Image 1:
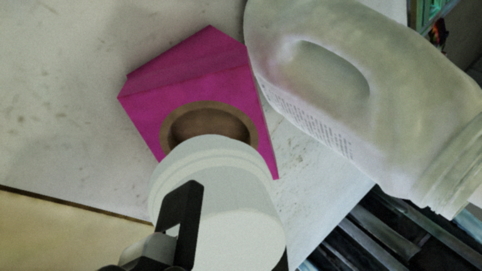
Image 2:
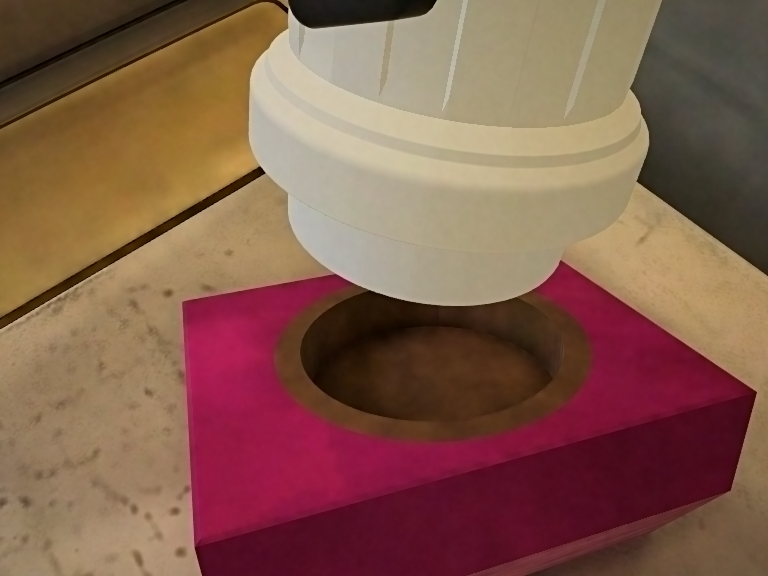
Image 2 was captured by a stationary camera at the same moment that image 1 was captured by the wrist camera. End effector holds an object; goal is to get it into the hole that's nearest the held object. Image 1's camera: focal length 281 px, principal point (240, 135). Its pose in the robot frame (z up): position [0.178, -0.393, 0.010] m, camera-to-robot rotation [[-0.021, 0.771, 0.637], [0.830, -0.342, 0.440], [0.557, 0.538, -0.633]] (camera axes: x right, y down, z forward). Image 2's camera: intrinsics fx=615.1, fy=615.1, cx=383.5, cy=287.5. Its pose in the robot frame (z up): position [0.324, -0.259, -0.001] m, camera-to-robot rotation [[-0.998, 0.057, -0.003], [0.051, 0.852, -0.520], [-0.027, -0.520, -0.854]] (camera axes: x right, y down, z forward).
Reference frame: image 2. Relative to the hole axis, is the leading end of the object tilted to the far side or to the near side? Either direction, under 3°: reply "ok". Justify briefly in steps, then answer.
If it were straight, the object would be seen about 70° from end-on
It's seen about 59° from end-on
Its rear end leans 70 - 59 = 11° to the near side, so its leading end points to the far side
Answer: Far side
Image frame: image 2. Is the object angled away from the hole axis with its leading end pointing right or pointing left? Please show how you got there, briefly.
Leading end at (426, 217)
30 mm back along its center line: (453, 77)
If it were straight, that would be at (422, 67)
The difference has a component of 29.5 px right
At about 5.42 px/mm, that's 29.5 / 5.42 = 5.4 mm
Its rear end leans asin(5.4 / 30) = 10° that way, so its leading end points left
Answer: Left
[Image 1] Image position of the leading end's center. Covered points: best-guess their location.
(207, 173)
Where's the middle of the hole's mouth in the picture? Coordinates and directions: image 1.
(209, 142)
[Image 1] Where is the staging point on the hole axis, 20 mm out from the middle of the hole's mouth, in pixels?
(207, 161)
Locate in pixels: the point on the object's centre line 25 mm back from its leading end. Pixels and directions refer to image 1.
(213, 199)
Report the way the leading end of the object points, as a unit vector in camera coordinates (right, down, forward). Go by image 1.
[-0.25, -0.49, 0.84]
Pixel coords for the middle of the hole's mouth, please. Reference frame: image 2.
(429, 338)
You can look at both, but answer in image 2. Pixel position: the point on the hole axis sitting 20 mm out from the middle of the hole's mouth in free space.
(428, 260)
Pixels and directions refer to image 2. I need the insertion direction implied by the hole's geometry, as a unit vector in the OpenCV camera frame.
[0.05, 0.89, 0.44]
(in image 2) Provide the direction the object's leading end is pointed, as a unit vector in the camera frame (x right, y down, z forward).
[-0.12, 0.77, 0.62]
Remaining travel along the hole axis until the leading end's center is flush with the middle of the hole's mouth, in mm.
30.0 mm
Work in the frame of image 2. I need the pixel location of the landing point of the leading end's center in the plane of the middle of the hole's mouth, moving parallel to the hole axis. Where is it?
(428, 339)
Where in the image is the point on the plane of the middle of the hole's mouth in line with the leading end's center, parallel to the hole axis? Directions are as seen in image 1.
(209, 142)
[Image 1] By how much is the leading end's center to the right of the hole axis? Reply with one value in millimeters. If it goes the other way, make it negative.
0.2
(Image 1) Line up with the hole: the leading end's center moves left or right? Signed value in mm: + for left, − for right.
0.2
